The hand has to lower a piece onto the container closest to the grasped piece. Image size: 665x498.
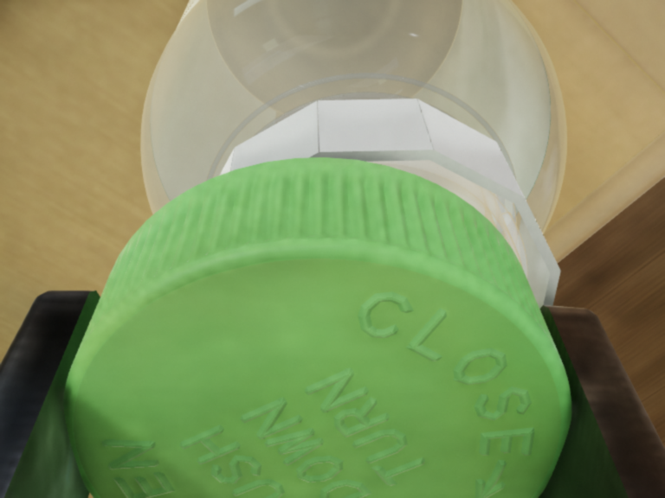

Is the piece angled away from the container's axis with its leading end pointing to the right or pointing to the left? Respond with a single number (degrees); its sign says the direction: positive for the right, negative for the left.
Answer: 1

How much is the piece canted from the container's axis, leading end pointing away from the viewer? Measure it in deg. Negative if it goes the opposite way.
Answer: 1

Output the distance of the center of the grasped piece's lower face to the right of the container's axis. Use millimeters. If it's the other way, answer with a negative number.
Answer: -7.6

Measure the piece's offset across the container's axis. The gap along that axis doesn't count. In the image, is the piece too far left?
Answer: Yes

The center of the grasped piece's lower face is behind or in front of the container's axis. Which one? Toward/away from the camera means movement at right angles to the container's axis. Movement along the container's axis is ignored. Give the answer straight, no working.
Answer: behind
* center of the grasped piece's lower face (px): (318, 345)
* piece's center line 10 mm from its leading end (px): (318, 399)
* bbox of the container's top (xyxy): [182, 149, 560, 435]
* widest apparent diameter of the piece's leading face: 430 px
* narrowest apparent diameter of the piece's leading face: 322 px
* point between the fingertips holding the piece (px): (321, 322)
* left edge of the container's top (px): (183, 326)
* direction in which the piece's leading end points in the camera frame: [-0.02, -0.57, 0.82]
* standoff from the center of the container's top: 3.2 mm
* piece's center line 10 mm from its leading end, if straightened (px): (319, 399)
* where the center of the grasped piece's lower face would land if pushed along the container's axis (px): (318, 329)
